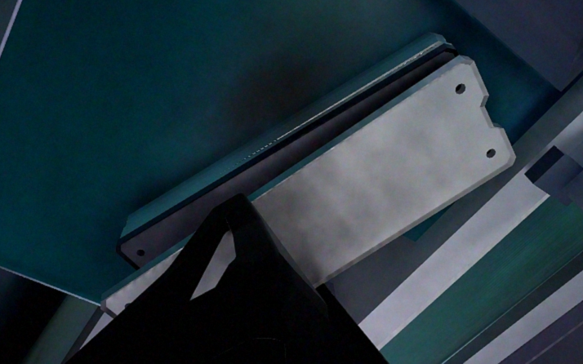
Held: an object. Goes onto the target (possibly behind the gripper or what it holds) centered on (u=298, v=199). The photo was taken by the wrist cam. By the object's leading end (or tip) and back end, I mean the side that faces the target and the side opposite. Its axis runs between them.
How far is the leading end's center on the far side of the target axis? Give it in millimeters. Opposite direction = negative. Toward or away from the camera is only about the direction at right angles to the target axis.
+0.9
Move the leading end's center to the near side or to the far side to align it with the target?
near side
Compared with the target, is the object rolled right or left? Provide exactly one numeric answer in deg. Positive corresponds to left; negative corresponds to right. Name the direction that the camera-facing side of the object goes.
-0.3
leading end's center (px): (307, 226)
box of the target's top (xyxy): [111, 41, 503, 313]
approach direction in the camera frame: [-0.04, -0.51, 0.86]
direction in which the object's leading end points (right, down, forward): [-0.18, -0.45, 0.87]
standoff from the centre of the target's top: 17.9 mm
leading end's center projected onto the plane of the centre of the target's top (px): (304, 200)
